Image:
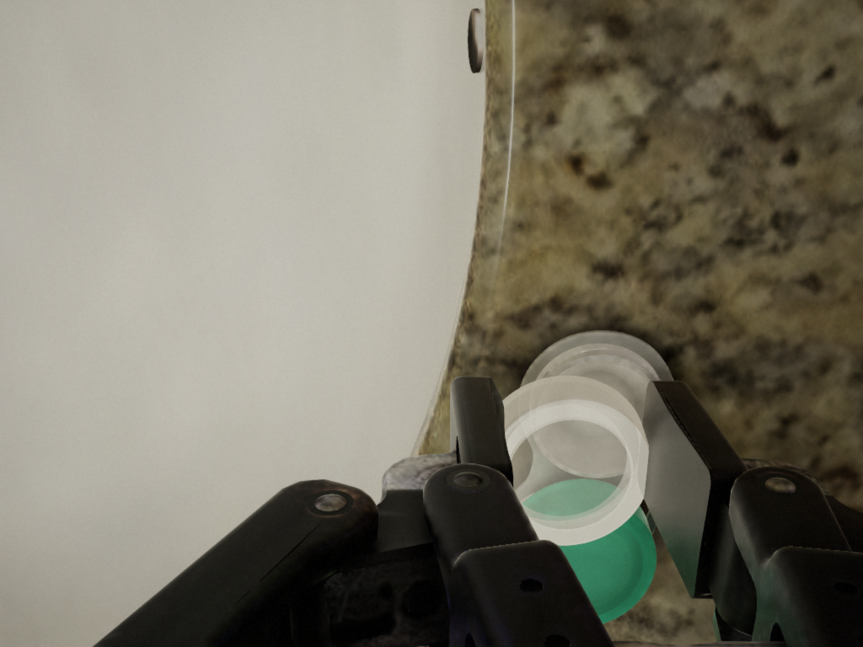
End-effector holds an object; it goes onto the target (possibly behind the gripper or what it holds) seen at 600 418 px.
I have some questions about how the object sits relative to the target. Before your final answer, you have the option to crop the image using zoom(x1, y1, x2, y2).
zoom(300, 287, 660, 647)
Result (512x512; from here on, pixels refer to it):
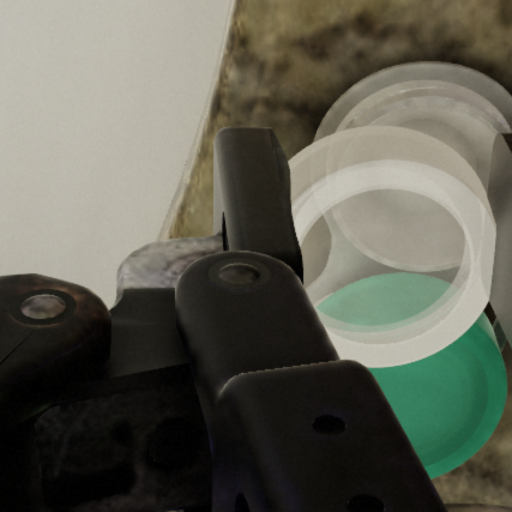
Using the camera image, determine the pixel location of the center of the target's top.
(426, 187)
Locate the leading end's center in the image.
(372, 235)
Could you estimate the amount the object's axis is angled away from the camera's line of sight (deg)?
29.1
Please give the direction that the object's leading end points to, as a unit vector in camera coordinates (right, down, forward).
[-0.03, -0.34, 0.94]
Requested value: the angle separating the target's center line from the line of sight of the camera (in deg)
27.9
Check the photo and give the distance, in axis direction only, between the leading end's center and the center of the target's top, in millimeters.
9
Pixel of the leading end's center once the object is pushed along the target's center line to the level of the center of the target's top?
(367, 204)
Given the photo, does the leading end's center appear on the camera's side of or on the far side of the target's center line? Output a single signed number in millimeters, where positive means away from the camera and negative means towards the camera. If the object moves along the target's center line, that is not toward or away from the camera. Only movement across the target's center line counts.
1
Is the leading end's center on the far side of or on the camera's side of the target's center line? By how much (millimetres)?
1 mm to the far side
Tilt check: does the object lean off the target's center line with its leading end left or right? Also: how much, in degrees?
5.0 degrees left
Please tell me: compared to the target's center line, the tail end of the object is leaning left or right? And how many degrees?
5.0 degrees right
